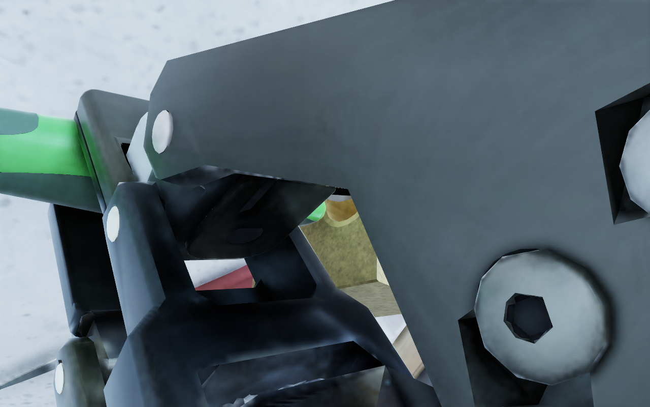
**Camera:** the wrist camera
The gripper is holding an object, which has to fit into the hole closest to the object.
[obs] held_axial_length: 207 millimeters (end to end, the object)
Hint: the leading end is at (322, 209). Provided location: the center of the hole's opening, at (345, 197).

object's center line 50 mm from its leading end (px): (167, 182)
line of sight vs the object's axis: 49.0°
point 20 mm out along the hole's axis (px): (298, 172)
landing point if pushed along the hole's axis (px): (329, 212)
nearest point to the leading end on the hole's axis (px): (338, 193)

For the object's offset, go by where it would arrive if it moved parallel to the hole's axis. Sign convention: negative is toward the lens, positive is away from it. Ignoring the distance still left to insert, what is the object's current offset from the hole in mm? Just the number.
3

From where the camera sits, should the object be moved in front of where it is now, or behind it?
in front

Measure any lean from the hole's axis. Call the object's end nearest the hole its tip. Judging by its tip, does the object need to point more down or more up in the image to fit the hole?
down

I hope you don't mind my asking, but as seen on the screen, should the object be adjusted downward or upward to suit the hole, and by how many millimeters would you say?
Upward, 6 mm

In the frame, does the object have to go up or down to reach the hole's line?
It has to go up in the frame.
